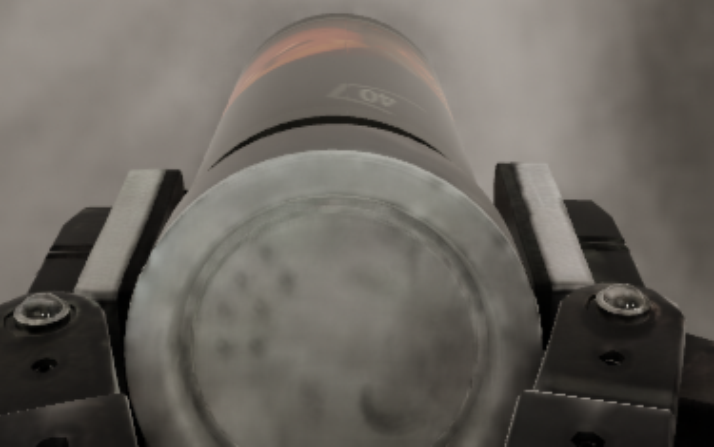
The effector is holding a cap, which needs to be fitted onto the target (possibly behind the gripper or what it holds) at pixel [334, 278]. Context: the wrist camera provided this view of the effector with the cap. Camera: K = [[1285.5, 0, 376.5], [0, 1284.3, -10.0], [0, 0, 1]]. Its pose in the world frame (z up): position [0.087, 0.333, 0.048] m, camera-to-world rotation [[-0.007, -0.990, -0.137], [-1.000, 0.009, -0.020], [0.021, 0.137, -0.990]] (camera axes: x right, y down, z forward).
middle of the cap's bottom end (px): (336, 309)
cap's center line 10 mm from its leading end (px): (334, 347)
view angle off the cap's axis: 20.7°
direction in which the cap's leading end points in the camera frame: [-0.01, -0.12, 0.99]
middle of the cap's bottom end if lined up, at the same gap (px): (332, 340)
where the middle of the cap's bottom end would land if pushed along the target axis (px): (338, 251)
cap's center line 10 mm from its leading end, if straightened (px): (335, 348)
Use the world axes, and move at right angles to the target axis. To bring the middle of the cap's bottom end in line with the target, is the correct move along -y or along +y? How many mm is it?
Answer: 0.5 mm +y
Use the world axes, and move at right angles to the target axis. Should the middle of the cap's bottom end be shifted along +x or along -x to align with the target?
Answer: -x
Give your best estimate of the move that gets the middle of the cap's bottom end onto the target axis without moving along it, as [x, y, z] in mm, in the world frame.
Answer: [-3.4, 0.5, 0.0]
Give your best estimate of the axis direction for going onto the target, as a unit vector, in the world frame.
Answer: [0.00, 0.00, -1.00]
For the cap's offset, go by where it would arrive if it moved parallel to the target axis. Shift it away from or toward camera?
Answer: Away
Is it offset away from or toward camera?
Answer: Toward
